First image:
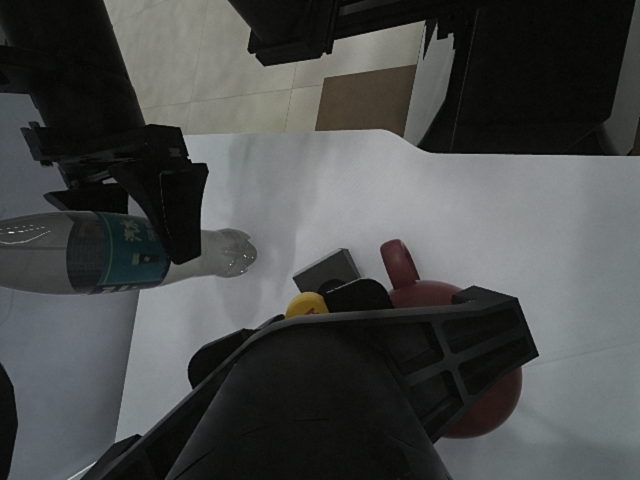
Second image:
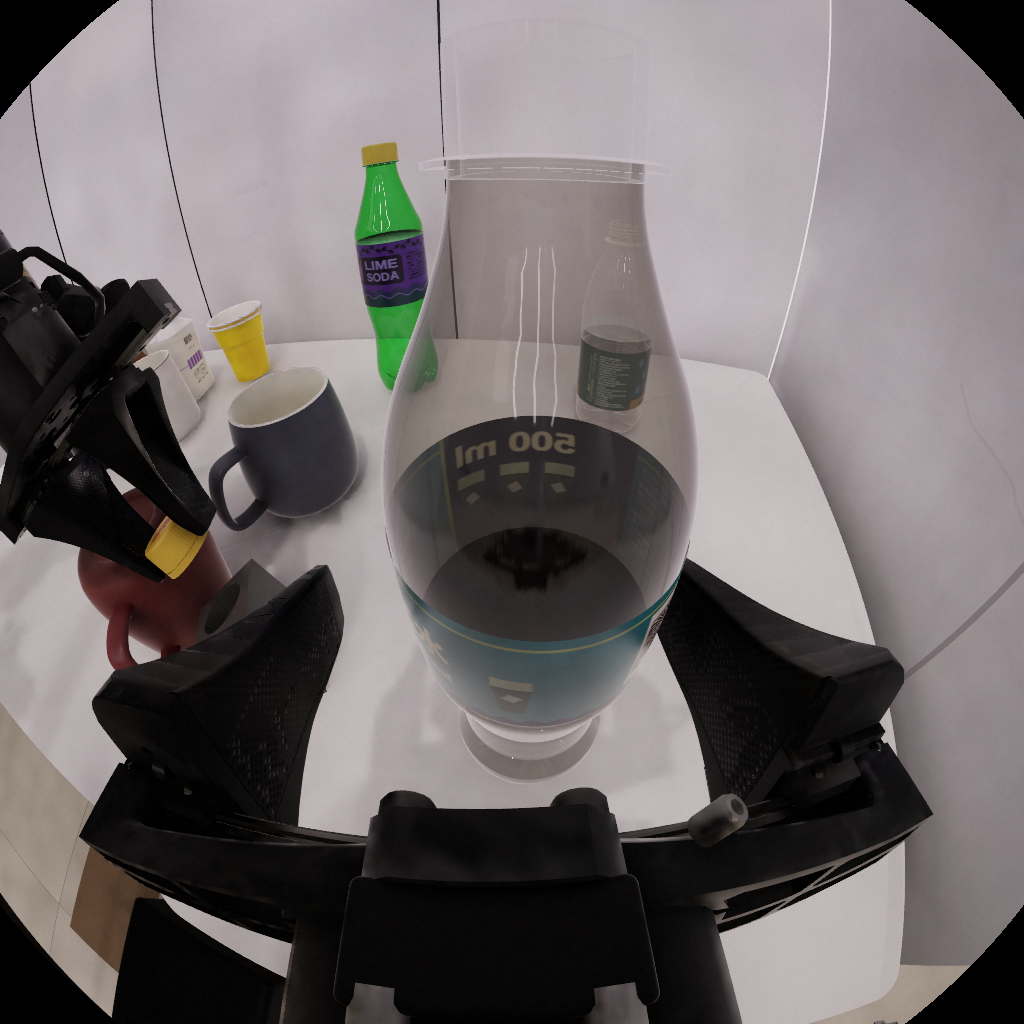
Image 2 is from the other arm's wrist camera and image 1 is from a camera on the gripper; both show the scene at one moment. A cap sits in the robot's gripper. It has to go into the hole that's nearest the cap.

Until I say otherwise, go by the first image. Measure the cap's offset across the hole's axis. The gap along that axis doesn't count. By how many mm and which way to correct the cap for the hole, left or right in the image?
22.0 mm right
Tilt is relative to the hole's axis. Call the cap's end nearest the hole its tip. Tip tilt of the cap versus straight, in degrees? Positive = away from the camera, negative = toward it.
+2°
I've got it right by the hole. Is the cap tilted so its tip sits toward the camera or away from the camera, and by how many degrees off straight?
Tip away from the camera, 2°
